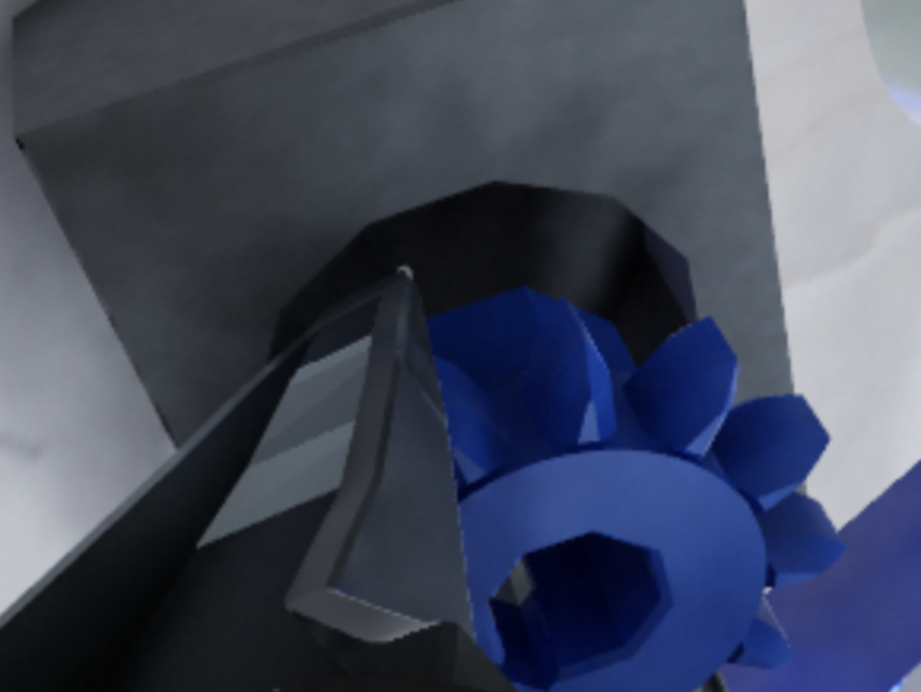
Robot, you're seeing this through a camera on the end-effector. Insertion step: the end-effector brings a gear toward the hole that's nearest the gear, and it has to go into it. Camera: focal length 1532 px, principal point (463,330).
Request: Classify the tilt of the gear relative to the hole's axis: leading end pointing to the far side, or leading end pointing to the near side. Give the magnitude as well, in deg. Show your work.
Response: If it were straight, the gear would be seen about 43° from end-on
It's seen about 38° from end-on
Its rear end leans 43 - 38 = 5° to the near side, so its leading end points to the far side
=> far side, 5°
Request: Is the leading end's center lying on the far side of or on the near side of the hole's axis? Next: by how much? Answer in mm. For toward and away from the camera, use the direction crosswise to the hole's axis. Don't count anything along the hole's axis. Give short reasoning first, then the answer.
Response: Leading end at (501,404), hole at (485,376)
Gap along the axis ≈ 2.0 mm
Pushed straight in, it lands at (496,391)
Its miss has a component of 17.9 px to the far side
Scale that way ≈ 7.26 px/mm
Offset = 17.9 / 7.26 = 2.5 mm
=> far side, 2.5 mm
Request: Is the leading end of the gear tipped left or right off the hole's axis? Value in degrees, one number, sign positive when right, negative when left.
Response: 0
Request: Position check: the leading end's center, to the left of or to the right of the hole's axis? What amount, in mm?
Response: right, 0.5 mm
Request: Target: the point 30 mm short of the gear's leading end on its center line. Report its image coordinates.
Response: (578,608)
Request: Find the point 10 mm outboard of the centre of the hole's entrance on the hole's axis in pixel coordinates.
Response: (510,441)
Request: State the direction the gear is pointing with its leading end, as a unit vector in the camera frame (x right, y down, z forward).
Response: [-0.20, -0.54, 0.82]
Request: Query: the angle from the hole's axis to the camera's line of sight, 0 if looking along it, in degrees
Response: 42°
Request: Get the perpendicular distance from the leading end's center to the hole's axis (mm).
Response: 2.5 mm
